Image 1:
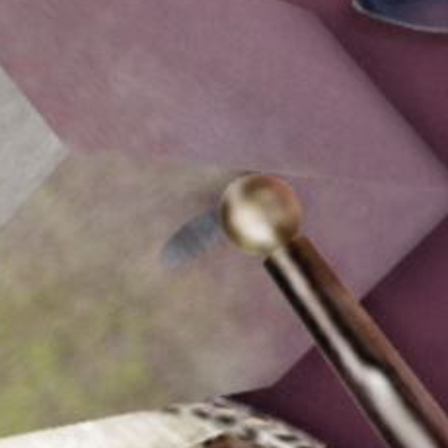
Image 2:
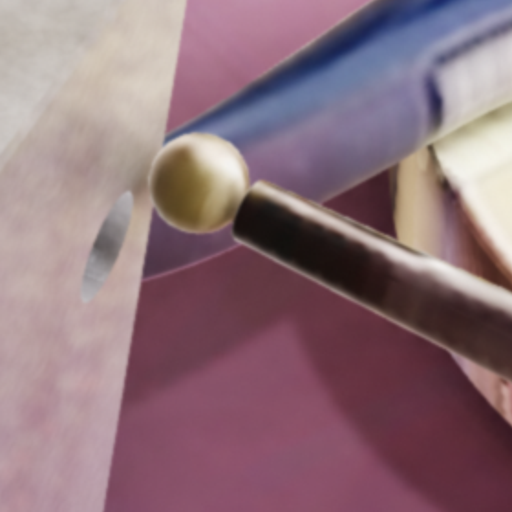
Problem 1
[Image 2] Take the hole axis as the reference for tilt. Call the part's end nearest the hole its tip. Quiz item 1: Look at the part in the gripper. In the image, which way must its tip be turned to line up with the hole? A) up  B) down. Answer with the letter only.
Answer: B
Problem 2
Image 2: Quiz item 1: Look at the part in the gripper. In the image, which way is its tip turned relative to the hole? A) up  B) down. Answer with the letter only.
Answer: A
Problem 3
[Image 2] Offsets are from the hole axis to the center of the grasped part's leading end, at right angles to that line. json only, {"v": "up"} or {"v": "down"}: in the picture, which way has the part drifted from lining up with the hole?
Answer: {"v": "up"}
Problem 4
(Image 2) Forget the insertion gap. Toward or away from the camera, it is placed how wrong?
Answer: Too far away from the camera
